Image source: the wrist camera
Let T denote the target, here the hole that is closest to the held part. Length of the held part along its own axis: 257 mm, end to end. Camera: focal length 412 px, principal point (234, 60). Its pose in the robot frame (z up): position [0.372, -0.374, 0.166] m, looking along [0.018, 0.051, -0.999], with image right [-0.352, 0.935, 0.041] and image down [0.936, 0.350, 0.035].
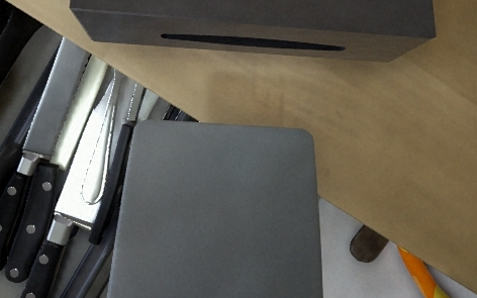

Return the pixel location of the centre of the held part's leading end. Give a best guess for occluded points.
(225, 123)

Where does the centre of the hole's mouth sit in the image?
(255, 42)

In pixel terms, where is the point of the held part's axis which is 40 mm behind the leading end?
(219, 270)

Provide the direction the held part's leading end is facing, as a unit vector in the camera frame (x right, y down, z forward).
[0.03, -0.94, 0.34]

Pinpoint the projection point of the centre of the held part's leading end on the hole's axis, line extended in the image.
(252, 125)

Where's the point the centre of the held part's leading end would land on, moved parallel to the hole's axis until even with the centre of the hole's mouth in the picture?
(229, 39)

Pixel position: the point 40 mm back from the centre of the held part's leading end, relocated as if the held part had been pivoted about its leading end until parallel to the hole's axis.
(219, 268)

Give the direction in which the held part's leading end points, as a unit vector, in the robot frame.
[-0.89, -0.28, -0.37]

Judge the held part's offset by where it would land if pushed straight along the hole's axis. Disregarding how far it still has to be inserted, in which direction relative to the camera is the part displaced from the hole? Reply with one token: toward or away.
toward

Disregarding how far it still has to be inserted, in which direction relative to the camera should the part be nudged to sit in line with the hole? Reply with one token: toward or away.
away

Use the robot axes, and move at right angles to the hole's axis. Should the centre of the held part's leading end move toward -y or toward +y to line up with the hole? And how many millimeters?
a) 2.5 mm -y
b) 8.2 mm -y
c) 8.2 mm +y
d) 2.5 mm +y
c

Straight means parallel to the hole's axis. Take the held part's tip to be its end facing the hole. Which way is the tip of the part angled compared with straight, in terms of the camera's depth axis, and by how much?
Away from the camera, 4°

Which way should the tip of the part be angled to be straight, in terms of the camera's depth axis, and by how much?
Toward the camera, 4°

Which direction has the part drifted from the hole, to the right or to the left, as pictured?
It has drifted to the left.

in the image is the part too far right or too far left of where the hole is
too far left

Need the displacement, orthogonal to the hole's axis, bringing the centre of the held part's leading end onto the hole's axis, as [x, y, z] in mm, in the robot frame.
[-2.1, 8.2, -1.4]

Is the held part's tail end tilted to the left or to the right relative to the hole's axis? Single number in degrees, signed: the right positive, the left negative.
0

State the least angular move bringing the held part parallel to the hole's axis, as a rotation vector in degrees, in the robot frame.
[-1, 4, 0]
